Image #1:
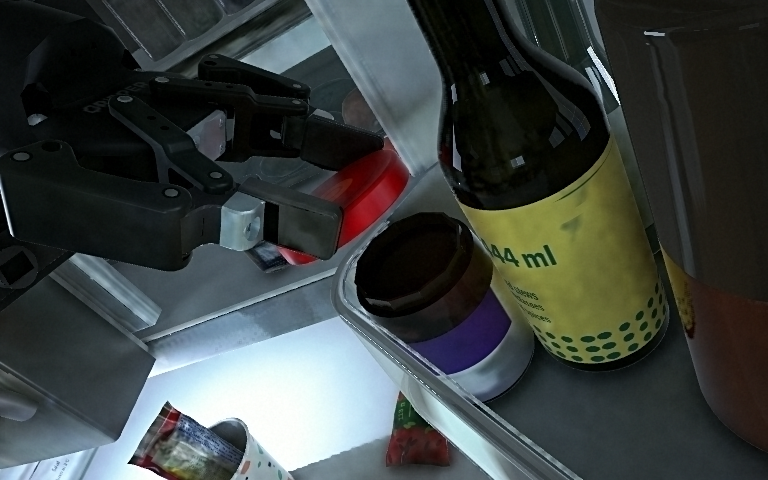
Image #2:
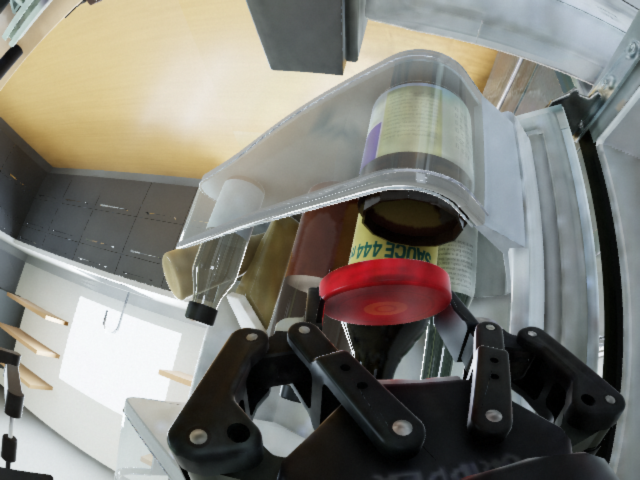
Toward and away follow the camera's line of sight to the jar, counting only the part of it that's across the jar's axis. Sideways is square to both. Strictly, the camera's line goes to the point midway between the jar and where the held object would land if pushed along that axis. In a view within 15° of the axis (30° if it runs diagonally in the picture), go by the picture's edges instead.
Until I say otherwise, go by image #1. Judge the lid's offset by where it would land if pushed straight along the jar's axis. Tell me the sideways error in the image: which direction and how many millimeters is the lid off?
Left, 11 mm
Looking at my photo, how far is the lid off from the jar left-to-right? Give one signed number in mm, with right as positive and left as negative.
-11 mm
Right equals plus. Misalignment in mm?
-11 mm
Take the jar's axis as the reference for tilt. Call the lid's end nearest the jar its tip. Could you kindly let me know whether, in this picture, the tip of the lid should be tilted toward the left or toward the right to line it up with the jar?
The tip should be tilted toward the left.
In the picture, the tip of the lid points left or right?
right
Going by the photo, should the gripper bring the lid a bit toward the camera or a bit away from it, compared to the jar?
A bit away from the camera, 6 mm.
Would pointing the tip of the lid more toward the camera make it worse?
Yes
